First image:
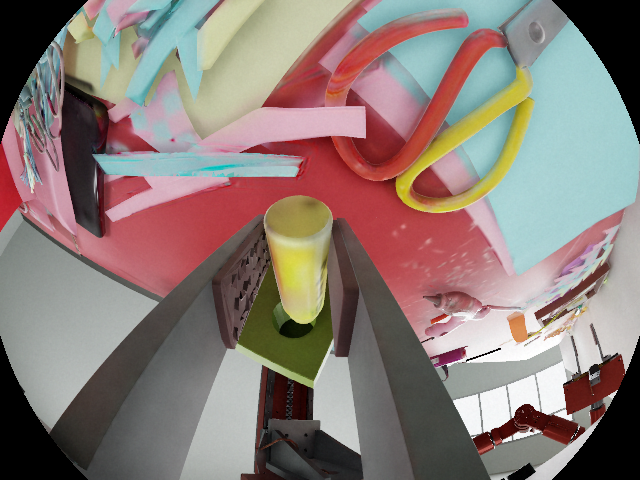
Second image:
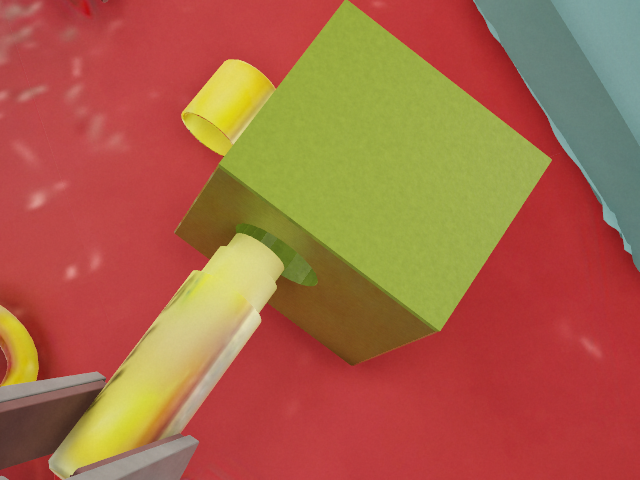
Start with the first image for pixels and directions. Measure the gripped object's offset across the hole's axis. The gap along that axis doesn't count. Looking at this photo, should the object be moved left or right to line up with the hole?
It should be moved left.
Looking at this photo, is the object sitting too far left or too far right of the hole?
It's sitting too far right.
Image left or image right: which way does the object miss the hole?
Image right
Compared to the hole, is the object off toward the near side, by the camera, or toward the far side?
Toward the far side, 3.0 mm.
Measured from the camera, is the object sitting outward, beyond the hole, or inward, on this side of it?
Outward
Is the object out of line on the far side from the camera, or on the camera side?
On the far side from the camera, 3.0 mm.
